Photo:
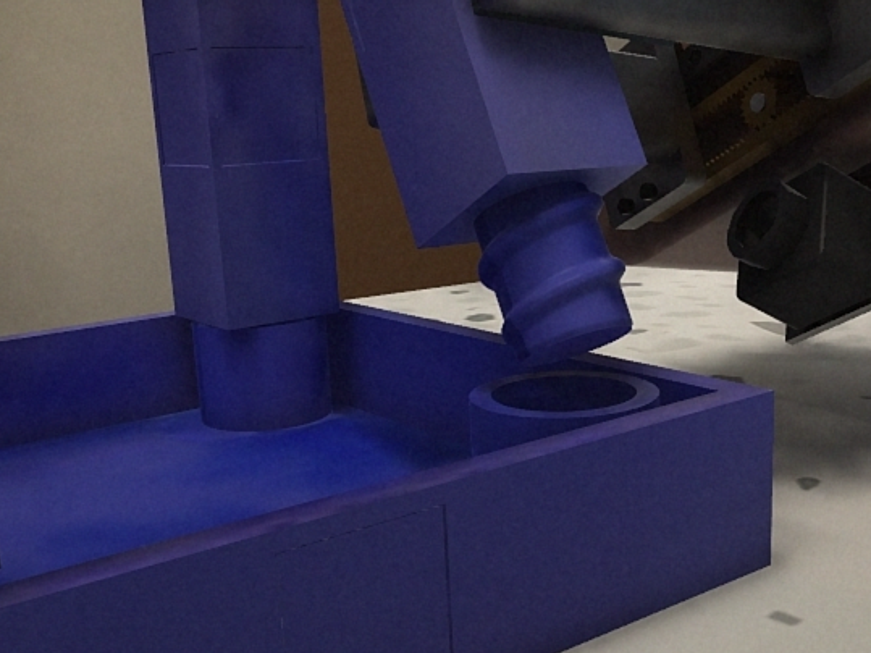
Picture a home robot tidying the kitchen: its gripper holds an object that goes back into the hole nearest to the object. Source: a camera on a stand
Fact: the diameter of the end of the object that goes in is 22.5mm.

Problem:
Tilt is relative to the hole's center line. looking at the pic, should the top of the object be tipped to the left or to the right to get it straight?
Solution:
right

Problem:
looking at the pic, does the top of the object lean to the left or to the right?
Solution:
left

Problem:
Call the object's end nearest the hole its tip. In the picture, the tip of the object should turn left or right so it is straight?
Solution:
left

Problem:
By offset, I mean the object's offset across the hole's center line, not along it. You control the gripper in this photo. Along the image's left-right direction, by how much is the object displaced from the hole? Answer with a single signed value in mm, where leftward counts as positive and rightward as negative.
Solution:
-2.3 mm

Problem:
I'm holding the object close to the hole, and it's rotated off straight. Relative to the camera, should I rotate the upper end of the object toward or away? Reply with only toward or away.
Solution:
toward

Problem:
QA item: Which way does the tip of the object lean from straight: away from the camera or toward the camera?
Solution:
The tip leans 21.8° toward the camera.

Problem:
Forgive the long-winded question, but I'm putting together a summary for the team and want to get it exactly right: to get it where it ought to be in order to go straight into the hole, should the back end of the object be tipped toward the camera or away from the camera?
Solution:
Toward

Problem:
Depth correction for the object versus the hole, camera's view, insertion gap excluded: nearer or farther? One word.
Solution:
farther
